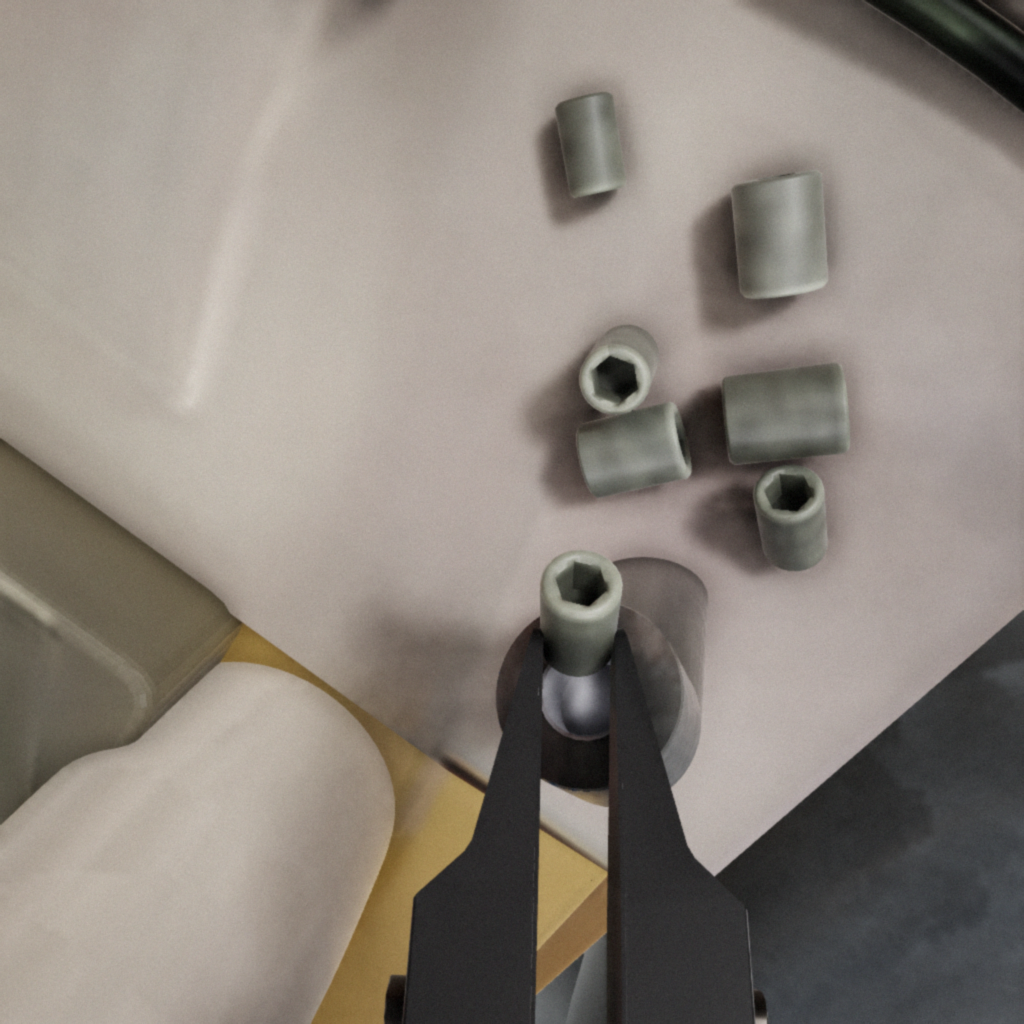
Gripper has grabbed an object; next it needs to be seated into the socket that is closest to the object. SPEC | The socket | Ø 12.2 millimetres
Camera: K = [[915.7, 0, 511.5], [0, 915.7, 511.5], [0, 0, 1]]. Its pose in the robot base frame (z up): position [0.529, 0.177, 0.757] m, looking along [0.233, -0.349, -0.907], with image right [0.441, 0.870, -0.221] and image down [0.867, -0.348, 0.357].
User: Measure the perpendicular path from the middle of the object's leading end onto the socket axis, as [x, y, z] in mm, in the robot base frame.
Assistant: [3.1, -1.2, 3.2]

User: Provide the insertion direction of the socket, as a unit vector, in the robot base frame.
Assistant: [0.67, -0.19, -0.72]

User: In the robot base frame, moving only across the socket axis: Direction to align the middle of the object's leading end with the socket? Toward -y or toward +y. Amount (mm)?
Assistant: 1.2 mm -y

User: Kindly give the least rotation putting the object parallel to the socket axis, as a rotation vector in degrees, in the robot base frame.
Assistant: [13, 8, 10]

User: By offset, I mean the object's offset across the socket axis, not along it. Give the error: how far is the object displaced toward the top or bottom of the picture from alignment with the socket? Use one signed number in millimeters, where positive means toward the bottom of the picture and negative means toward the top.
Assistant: -4.7 mm

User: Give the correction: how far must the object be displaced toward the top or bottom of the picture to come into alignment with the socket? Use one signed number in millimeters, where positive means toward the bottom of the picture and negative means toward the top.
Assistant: +4.7 mm

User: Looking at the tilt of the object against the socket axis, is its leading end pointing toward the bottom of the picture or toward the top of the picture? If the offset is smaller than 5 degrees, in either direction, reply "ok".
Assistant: Down

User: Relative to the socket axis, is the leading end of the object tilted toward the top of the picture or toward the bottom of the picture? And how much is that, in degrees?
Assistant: 11 degrees down

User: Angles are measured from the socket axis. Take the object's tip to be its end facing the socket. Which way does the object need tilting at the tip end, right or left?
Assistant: Right

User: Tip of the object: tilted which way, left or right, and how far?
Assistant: 15° to the left
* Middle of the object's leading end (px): [577, 645]
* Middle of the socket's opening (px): [586, 691]
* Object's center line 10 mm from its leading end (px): [579, 608]
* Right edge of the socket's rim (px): [630, 688]
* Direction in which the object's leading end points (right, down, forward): [0.03, 0.57, 0.82]
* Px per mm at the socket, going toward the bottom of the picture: 7.2
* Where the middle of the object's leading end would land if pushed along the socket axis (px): [588, 657]
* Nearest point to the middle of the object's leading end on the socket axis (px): [574, 680]
